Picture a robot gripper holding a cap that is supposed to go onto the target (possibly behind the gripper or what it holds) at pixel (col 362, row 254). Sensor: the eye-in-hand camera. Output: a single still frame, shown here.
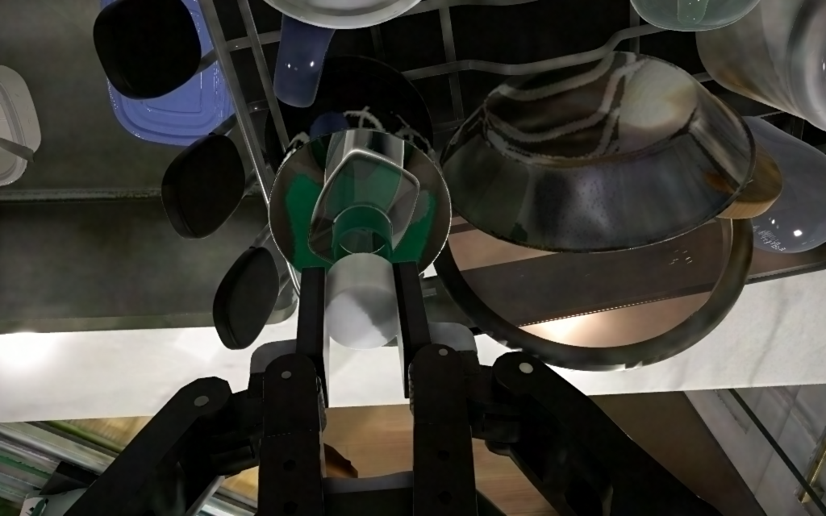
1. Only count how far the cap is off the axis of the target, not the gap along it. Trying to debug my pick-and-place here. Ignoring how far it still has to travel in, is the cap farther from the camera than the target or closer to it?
Farther

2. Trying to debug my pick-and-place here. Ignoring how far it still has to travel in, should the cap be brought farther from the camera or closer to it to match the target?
Closer

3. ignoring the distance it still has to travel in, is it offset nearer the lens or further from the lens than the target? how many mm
further from the lens, 3.3 mm
